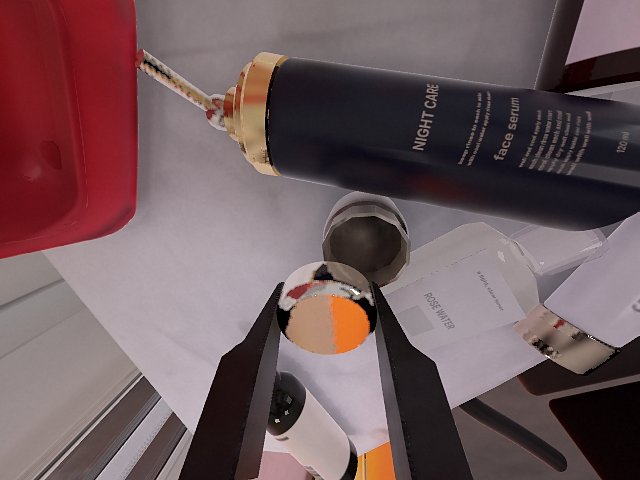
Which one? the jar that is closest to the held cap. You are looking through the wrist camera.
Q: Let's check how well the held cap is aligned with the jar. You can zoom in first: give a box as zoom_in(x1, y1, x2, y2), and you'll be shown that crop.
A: zoom_in(250, 170, 490, 410)
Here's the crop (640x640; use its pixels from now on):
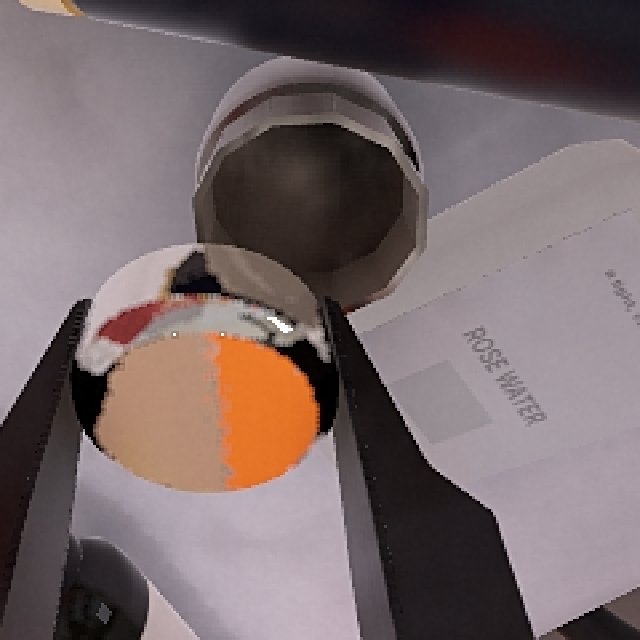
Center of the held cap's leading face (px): [205, 344]
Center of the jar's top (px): [306, 224]
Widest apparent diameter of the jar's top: 237 px
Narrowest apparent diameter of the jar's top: 205 px
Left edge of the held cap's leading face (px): [85, 337]
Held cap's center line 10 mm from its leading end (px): [203, 392]
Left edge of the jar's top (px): [192, 211]
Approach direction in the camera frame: [0.17, -0.40, 0.90]
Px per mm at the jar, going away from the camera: 5.8
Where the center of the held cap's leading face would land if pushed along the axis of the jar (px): [209, 325]
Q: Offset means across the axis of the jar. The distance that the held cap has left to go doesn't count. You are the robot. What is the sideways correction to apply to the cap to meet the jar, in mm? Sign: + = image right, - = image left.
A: +14.0 mm
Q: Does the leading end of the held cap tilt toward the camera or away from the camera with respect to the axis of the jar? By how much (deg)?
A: Toward, 4°
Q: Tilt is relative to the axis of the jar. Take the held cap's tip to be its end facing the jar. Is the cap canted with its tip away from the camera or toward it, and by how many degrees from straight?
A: Tip toward the camera, 4°
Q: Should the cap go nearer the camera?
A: Yes
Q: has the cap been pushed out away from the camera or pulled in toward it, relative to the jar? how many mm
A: pushed out away from the camera, 21.8 mm
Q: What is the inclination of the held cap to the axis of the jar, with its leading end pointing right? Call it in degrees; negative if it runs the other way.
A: -7
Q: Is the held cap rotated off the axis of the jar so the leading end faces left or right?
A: Left
